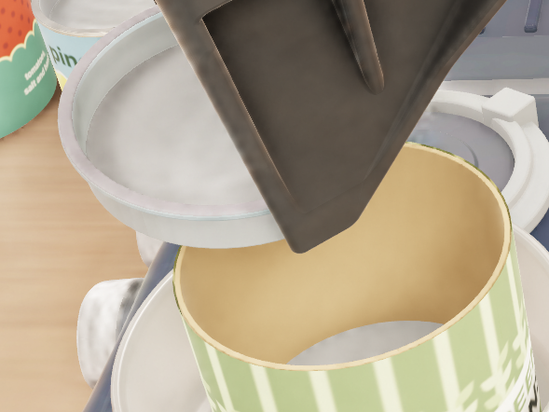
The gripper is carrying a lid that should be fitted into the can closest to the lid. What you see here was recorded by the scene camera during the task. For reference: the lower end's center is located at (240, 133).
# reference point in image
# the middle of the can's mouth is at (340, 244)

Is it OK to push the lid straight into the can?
No. Tilt the lid's top 5° left and 7° away from the camera, pivoting on its lower end. Move the lid 13 mm right and 18 mm toward the camera. Then slide it straight in.
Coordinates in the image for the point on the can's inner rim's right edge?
(499, 203)
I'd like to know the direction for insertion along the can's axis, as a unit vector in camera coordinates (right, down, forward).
[0.17, 0.82, 0.54]
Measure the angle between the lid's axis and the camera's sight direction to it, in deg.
48°
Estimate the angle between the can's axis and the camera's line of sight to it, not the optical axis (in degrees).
50°
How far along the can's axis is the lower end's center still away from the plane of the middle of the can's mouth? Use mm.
17 mm
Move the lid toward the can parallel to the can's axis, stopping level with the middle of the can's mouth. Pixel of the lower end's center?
(260, 206)
